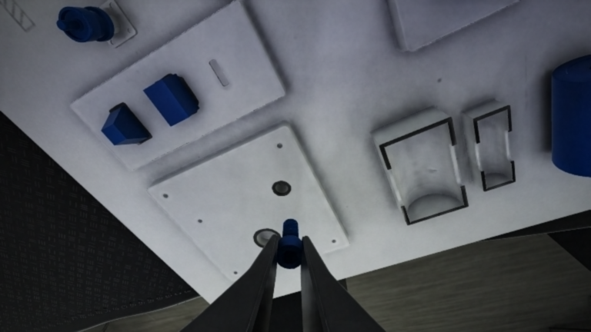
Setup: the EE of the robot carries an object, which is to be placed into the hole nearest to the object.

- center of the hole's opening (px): (281, 188)
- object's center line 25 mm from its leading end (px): (289, 253)
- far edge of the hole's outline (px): (281, 193)
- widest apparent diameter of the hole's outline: 13 px
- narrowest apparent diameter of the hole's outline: 11 px
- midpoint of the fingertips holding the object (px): (288, 240)
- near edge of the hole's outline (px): (282, 183)
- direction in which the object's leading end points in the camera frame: [0.00, -0.29, 0.96]
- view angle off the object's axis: 30.4 degrees
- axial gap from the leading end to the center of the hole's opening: 35.7 mm
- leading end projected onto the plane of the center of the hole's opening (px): (292, 187)
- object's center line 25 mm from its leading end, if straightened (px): (288, 262)
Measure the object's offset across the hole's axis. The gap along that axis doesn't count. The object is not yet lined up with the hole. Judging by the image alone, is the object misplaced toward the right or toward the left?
Toward the right
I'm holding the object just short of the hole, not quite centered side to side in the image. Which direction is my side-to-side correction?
Leftward.
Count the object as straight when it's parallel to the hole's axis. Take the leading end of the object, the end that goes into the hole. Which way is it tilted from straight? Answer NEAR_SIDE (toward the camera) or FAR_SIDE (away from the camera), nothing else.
FAR_SIDE
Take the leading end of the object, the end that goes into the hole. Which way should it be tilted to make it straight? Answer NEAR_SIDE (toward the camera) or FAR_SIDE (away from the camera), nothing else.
NEAR_SIDE
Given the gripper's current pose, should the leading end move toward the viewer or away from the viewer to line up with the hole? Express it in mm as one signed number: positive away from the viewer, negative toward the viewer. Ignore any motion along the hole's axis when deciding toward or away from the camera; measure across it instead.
+1.4
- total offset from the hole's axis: 7.6 mm
